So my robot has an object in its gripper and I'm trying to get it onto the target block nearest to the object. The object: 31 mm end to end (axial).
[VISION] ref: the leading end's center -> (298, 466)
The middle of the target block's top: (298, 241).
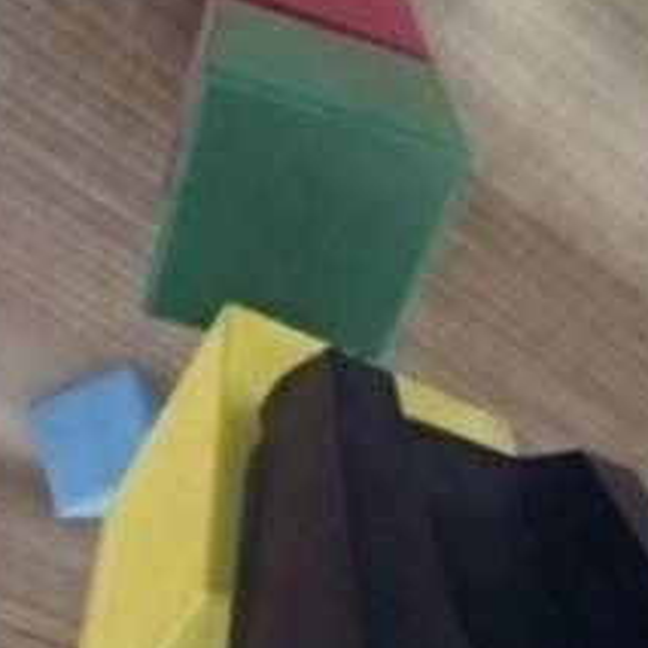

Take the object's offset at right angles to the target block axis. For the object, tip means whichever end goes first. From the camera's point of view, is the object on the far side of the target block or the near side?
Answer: The far side
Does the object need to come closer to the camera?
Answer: Yes.
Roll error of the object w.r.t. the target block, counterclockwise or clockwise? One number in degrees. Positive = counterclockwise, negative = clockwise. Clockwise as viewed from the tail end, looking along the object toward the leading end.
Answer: -11
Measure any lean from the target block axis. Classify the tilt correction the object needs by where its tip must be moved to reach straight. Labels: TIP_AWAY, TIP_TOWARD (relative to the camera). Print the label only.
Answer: TIP_AWAY
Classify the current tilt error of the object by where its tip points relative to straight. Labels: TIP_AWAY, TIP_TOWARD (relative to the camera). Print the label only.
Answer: TIP_TOWARD
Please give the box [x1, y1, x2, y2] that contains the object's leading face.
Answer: [103, 296, 510, 592]
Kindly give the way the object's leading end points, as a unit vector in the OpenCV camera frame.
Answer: [-0.01, -0.68, 0.73]
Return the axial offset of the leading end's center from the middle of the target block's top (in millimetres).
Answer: 23.9 mm
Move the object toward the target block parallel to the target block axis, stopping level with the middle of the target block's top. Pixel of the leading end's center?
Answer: (295, 333)
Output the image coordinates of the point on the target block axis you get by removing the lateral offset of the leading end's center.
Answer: (302, 365)
